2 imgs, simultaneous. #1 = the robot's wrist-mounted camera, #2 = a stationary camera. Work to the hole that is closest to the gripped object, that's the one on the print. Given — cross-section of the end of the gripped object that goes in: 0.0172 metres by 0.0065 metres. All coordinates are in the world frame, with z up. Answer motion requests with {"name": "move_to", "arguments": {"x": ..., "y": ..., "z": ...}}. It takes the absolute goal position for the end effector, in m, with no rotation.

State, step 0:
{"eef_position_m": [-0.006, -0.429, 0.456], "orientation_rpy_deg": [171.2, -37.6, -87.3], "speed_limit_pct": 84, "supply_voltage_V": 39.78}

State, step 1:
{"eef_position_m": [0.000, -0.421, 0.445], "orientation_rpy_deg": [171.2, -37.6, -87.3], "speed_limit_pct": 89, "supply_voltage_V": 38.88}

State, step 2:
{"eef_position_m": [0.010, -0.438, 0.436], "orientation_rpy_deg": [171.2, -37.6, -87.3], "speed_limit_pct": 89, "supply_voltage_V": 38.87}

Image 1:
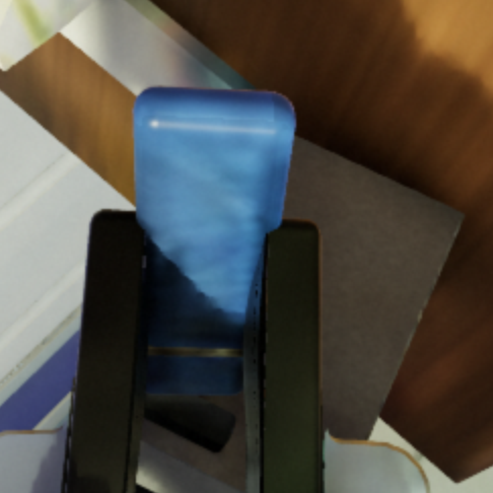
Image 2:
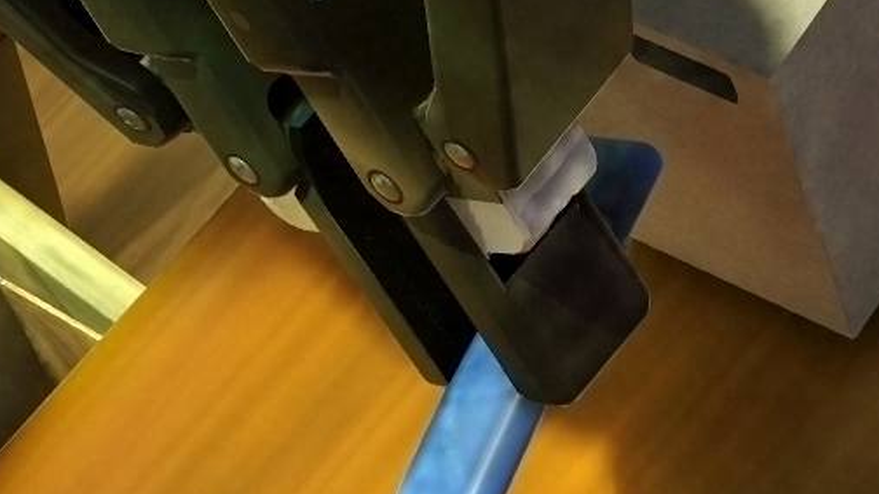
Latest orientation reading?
[171.2, -37.6, -87.3]
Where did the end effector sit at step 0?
[-0.006, -0.429, 0.456]
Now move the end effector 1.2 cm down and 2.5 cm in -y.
{"name": "move_to", "arguments": {"x": 0.010, "y": -0.463, "z": 0.424}}
